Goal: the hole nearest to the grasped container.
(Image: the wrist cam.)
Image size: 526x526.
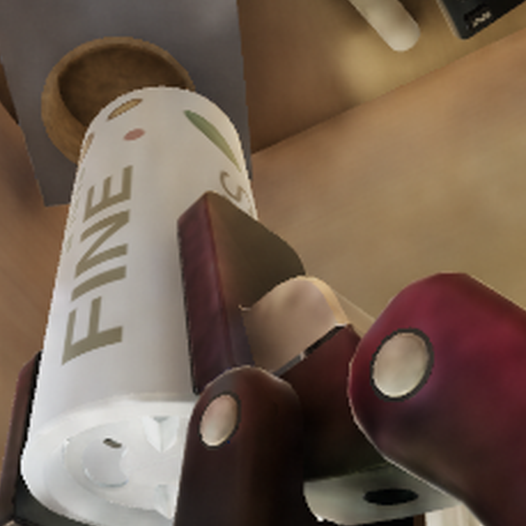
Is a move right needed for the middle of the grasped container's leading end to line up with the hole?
No
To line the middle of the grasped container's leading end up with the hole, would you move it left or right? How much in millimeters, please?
11.7 mm left
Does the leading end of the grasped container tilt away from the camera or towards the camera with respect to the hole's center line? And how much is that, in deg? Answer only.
1° away
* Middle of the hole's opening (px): [119, 110]
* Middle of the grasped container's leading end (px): [161, 156]
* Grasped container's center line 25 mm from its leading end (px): [162, 213]
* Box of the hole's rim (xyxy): [48, 44, 190, 170]
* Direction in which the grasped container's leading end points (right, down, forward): [0.03, -0.55, 0.84]
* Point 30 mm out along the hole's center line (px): [114, 166]
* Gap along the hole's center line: 23.0 mm
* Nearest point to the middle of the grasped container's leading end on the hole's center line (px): [115, 151]
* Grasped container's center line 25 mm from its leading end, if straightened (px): [163, 215]
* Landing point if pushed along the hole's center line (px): [159, 114]
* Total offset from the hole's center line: 11.8 mm
